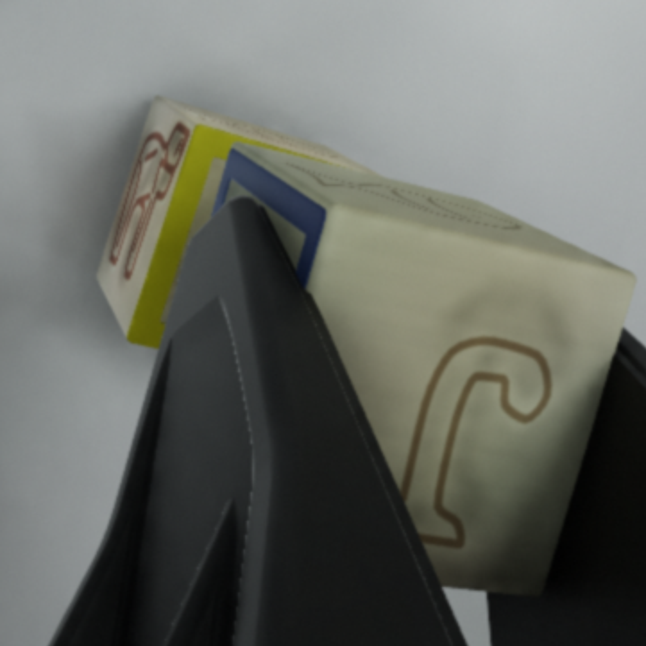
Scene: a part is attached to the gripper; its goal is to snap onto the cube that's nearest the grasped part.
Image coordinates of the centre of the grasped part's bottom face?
[322, 305]
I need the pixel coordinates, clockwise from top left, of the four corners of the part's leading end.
[229, 138], [481, 200], [406, 456], [151, 418]
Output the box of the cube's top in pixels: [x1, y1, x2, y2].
[124, 122, 401, 389]
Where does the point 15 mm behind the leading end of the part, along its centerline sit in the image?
[377, 354]
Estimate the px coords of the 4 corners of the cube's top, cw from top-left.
[196, 122], [401, 183], [332, 389], [124, 343]
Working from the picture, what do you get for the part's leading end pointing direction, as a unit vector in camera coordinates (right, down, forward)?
[-0.33, -0.15, 0.93]
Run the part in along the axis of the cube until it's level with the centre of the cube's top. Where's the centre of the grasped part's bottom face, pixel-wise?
[244, 232]
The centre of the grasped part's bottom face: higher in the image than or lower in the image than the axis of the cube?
Higher
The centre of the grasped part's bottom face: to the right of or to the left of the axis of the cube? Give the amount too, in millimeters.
3 mm left
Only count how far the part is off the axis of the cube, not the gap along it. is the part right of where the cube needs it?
no
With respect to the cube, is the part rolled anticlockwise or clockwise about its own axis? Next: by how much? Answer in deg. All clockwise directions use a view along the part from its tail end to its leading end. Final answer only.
2° anticlockwise
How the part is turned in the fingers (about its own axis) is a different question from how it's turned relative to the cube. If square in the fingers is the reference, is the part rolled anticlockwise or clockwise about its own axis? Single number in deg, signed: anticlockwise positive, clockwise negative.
0
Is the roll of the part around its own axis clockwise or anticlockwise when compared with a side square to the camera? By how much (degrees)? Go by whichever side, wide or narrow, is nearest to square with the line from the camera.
28° anticlockwise
